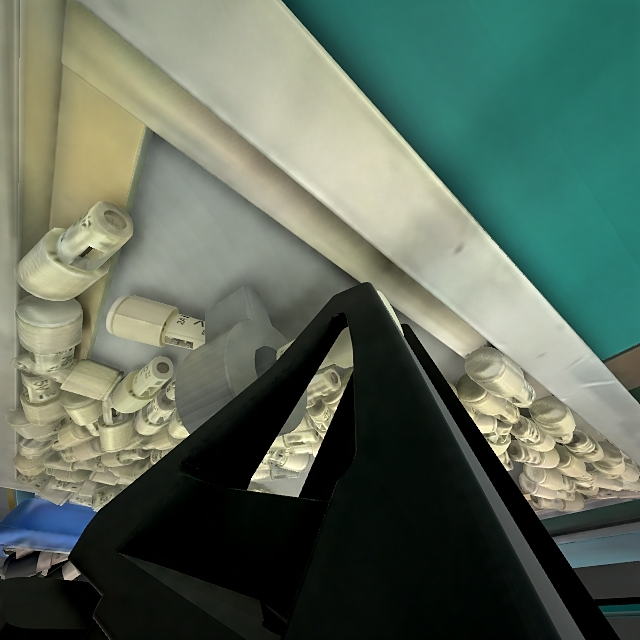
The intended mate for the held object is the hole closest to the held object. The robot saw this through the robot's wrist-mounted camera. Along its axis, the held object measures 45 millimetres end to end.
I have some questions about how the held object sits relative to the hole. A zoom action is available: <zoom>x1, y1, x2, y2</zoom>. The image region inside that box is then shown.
<zoom>220, 250, 420, 450</zoom>
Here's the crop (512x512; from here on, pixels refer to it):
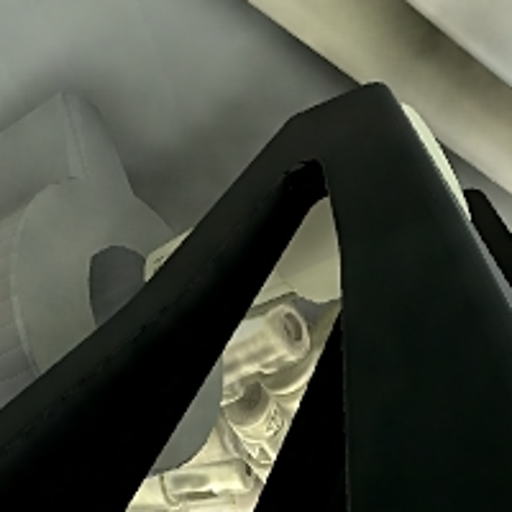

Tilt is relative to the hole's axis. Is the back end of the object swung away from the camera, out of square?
No
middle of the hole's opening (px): (136, 311)
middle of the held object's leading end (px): (170, 295)
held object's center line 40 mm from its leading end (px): (405, 182)
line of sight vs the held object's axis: 54.6°
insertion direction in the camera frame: [-0.83, 0.44, 0.35]
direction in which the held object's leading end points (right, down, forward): [-0.80, 0.44, 0.41]
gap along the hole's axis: 6 mm
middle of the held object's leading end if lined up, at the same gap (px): (168, 295)
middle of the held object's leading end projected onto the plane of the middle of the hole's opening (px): (138, 311)
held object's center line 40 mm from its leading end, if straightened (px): (408, 181)
